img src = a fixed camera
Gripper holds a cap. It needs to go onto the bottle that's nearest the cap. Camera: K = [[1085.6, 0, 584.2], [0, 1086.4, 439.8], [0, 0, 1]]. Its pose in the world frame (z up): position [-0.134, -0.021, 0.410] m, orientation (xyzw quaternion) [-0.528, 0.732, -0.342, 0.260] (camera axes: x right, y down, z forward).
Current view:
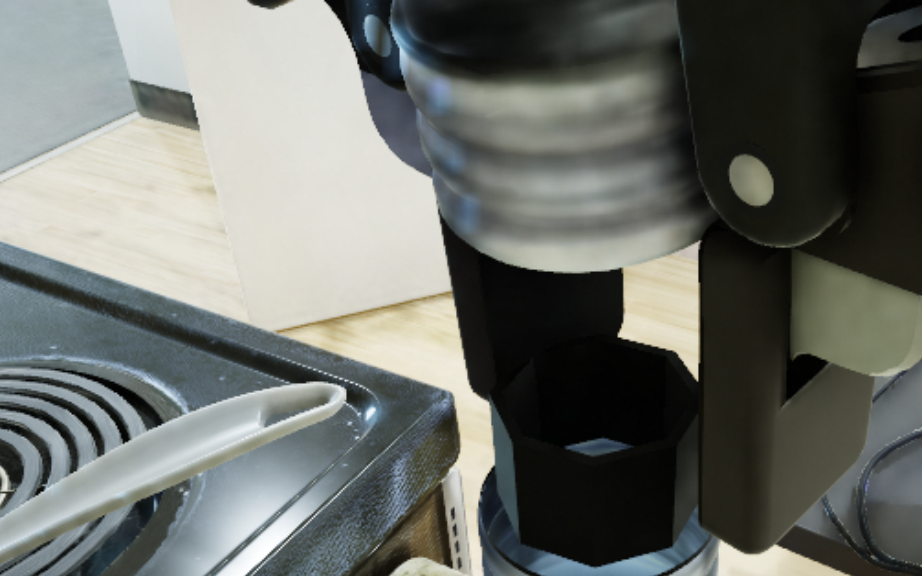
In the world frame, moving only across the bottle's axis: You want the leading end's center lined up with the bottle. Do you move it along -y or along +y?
-y

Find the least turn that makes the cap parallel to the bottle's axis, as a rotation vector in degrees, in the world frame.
[8, 5, 0]

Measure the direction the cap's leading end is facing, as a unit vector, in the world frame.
[0.08, -0.14, -0.99]

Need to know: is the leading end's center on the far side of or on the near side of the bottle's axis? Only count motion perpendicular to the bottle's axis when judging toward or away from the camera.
Near side

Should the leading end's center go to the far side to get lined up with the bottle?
Yes

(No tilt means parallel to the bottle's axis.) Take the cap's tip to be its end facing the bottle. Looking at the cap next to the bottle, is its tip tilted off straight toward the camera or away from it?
Its tip is tilted off away from the camera.

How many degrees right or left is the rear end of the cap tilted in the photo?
6° left.

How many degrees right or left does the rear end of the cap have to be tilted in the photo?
6° right.

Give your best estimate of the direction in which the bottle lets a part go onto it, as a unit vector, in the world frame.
[0.00, 0.00, -1.00]
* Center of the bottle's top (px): x=598, y=394
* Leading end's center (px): x=599, y=174
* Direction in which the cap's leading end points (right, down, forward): [0.13, 0.69, 0.72]
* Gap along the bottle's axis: 28.7 mm
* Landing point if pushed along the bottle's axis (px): x=602, y=424
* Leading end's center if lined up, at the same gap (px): x=595, y=149
